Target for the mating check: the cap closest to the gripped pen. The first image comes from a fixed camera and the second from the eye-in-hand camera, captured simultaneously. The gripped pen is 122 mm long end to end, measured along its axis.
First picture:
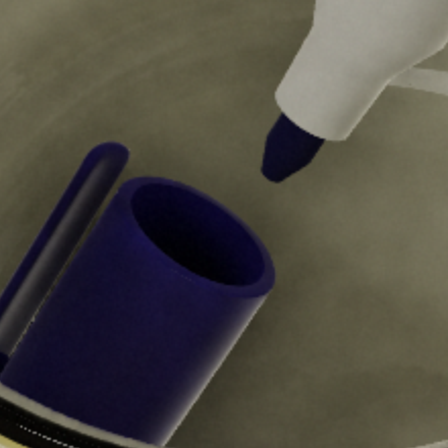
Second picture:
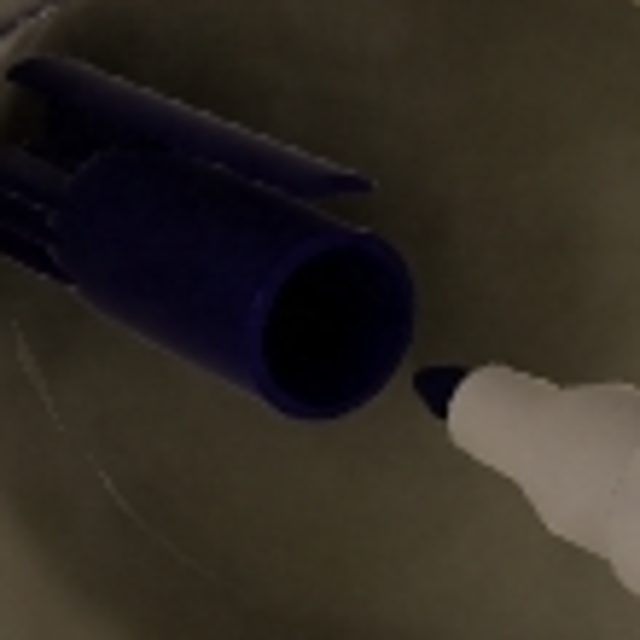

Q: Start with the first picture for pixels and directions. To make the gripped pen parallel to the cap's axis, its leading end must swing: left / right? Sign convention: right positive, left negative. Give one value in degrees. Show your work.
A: Leading end at (268, 179)
10 mm back along its center line: (326, 91)
If it were straight, that would be at (326, 91)
The difference has a component of 0.4 px left
At about 11.78 px/mm, that's 0.4 / 11.78 = 0.0 mm
Its tail end leans asin(0.0 / 10) = 0° that way
Answer: 0

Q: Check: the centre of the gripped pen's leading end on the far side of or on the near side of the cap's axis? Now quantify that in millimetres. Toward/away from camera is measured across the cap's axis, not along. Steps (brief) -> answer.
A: The first picture: leading end at (268, 179), cap at (197, 234)
The second picture: leading end at (419, 377), cap at (335, 327)
Let g be the gap along the axis, d the offset away from the first picture's camera, and s the offset to the right in the first picture
s ≈ 2.4 mm
In the first picture it looks 7.3 mm out along the axis: 0.89 g + 0.45 d = 7.3
In the second picture it looks 0.7 mm across the axis (down is positive): -0.76 d + 0.65 s = 0.7
Solving: g = 7.6 mm, d = 1.1 mm
Answer: 1.1 mm to the far side
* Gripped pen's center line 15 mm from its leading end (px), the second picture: (554, 441)
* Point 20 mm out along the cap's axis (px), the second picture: (512, 411)
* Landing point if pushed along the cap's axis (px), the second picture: (354, 346)
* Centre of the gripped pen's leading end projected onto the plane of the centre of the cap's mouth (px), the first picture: (224, 245)
